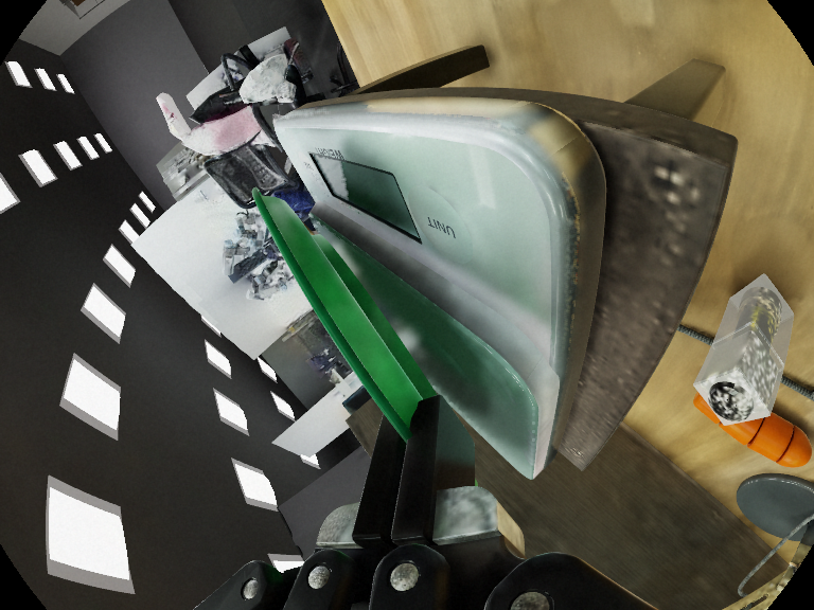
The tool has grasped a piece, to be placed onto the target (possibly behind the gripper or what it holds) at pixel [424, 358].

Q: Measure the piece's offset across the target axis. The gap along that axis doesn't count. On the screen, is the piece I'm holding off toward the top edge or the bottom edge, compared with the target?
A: top
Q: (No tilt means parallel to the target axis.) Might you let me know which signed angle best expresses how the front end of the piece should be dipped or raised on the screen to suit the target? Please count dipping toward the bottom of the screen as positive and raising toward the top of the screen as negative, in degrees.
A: -5°
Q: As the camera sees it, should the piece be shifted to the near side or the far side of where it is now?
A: the far side
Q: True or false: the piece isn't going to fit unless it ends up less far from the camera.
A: False
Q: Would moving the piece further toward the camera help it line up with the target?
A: No
